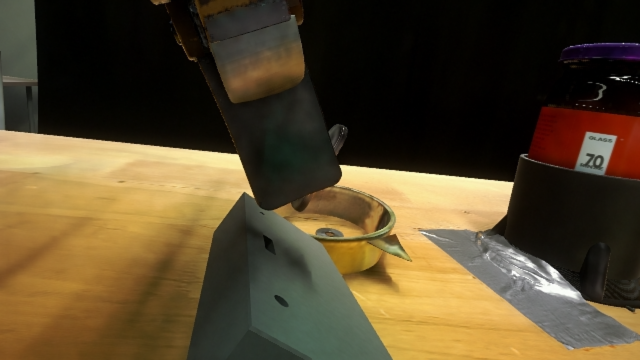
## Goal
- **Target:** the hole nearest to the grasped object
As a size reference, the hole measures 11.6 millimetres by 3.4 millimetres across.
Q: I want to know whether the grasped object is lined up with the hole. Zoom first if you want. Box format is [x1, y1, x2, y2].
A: [220, 100, 400, 280]
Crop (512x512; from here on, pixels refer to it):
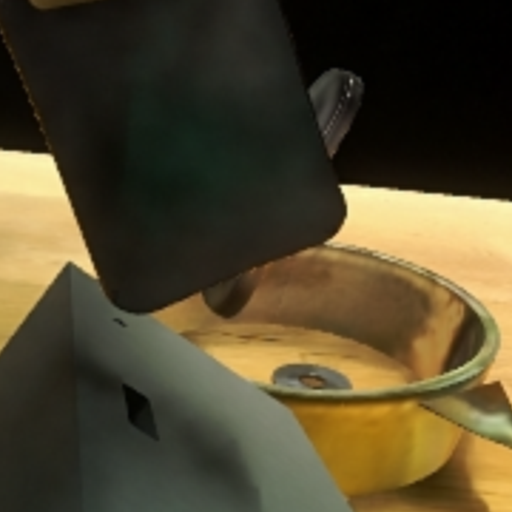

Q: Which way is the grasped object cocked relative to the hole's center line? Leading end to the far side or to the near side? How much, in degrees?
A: far side, 3 deg

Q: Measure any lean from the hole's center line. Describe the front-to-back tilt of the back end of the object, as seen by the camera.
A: Leaning toward the camera

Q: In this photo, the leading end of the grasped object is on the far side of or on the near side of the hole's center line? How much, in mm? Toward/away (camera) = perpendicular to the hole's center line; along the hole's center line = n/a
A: 0 mm

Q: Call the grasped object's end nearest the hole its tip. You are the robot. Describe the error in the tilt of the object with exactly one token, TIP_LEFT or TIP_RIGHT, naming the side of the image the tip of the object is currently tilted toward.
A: TIP_RIGHT

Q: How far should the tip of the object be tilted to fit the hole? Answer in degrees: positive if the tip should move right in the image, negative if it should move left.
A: -7°

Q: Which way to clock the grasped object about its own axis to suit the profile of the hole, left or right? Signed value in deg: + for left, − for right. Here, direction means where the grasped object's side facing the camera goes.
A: 6

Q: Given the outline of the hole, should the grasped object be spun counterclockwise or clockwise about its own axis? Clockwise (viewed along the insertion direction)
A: clockwise

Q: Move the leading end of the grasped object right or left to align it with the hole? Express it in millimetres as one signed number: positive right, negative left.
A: 0
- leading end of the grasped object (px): (213, 309)
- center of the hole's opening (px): (139, 410)
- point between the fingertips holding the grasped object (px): (211, 249)
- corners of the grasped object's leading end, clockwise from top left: (195, 292), (211, 300), (232, 328), (214, 320)
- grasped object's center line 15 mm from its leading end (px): (290, 173)
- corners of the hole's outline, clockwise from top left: (121, 380), (149, 398), (160, 443), (129, 423)
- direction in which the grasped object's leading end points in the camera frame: [-0.49, 0.87, 0.07]
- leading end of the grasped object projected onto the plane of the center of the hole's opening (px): (138, 409)
